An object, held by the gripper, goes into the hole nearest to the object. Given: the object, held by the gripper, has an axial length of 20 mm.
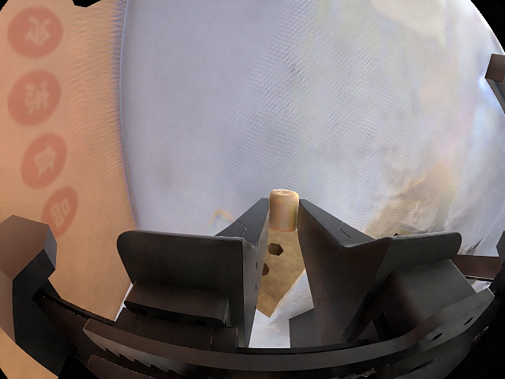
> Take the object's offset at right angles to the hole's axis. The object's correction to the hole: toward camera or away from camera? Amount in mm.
Toward camera, 2.8 mm.
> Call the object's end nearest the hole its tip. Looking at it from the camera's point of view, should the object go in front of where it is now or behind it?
front
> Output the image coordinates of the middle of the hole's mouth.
(256, 266)
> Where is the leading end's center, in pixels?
(281, 226)
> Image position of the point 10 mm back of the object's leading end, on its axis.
(283, 210)
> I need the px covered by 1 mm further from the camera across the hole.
1.2
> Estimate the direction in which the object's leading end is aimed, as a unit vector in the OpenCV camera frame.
[-0.01, 0.93, 0.36]
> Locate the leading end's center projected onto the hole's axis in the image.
(268, 226)
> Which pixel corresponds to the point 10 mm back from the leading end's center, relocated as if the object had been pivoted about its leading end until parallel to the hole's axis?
(286, 212)
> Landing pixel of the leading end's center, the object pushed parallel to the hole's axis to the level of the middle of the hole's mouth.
(267, 266)
